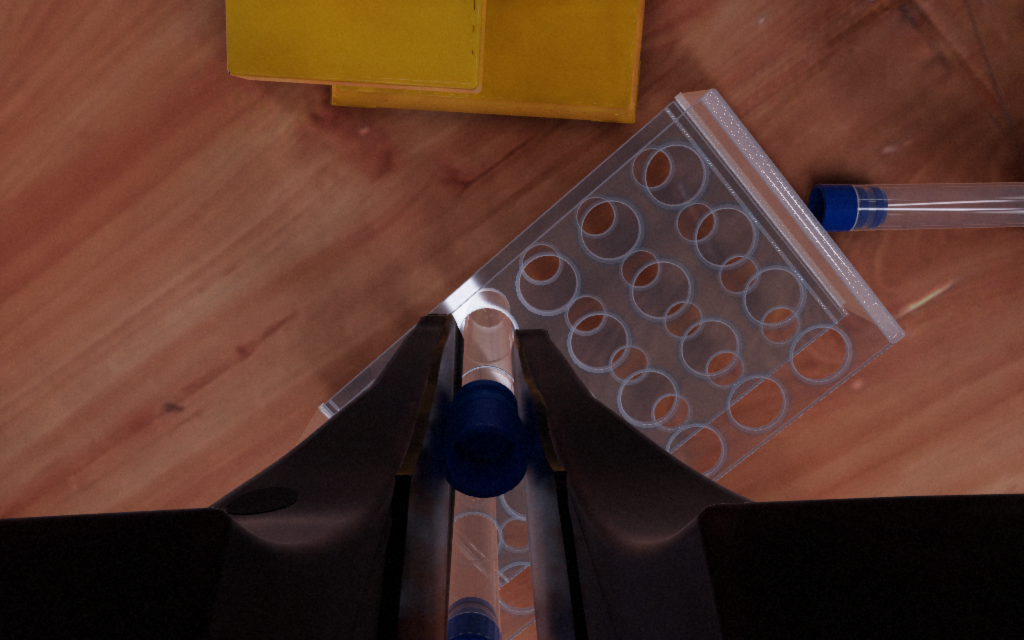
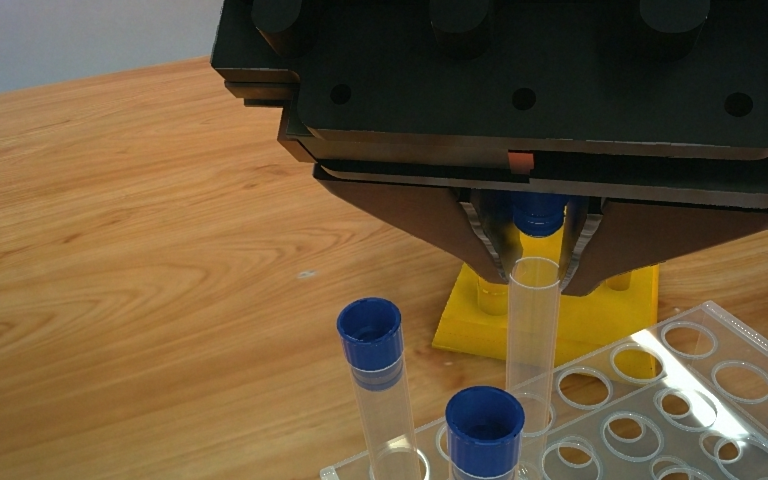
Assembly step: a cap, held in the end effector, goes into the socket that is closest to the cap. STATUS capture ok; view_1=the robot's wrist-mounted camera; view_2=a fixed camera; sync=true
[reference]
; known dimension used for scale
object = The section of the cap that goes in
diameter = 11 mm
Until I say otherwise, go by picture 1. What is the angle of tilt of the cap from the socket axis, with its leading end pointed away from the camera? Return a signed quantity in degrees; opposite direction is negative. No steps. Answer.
-12
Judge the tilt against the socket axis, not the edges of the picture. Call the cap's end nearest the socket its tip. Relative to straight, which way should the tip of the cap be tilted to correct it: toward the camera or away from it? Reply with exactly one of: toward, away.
away
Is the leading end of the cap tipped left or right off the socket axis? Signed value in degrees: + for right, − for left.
-1
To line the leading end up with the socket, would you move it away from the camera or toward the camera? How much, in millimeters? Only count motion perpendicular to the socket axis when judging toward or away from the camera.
3 mm away
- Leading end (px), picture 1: [484, 403]
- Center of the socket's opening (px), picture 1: [486, 397]
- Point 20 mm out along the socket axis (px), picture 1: [484, 440]
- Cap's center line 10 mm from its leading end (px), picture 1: [484, 437]
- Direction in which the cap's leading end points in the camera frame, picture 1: [-0.03, -0.43, 0.90]
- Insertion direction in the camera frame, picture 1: [-0.02, -0.25, 0.97]
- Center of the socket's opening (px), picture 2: [535, 272]
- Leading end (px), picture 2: [538, 223]
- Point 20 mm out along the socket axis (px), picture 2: [539, 197]
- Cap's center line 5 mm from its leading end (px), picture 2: [539, 206]
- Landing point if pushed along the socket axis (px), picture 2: [536, 264]
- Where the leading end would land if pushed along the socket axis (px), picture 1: [485, 381]
